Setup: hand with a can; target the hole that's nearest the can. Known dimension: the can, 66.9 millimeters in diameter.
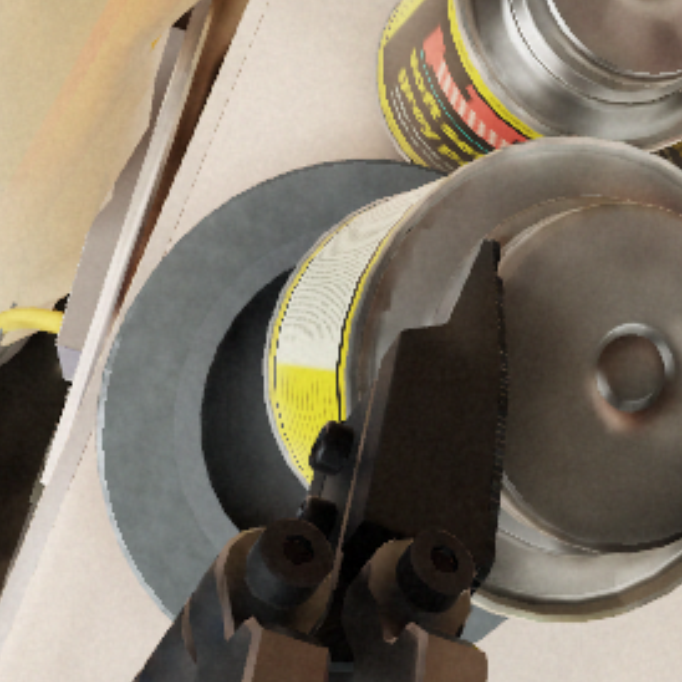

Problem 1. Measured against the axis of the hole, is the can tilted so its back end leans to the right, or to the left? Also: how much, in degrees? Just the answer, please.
0.6° right
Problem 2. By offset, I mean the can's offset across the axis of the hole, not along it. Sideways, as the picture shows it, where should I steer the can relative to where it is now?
Further left
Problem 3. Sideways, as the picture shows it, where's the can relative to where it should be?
Too far right
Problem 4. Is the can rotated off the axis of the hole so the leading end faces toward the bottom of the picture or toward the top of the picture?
Up
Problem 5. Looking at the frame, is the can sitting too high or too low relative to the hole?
Too high
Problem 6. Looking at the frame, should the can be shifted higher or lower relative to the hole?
Lower
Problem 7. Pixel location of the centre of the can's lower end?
(435, 359)
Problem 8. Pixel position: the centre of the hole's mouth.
(370, 408)
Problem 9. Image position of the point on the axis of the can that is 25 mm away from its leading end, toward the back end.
(471, 361)
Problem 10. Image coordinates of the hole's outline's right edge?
(524, 407)
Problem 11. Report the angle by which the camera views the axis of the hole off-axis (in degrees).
11.7
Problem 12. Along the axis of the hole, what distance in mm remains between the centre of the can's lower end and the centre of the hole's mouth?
Unclear when looking along the axis: about 3 to 32 mm. A look from the side would settle it.
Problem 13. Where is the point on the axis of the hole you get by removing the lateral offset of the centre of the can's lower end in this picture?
(397, 409)
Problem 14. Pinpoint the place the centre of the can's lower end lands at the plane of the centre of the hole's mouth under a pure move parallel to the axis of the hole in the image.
(406, 361)
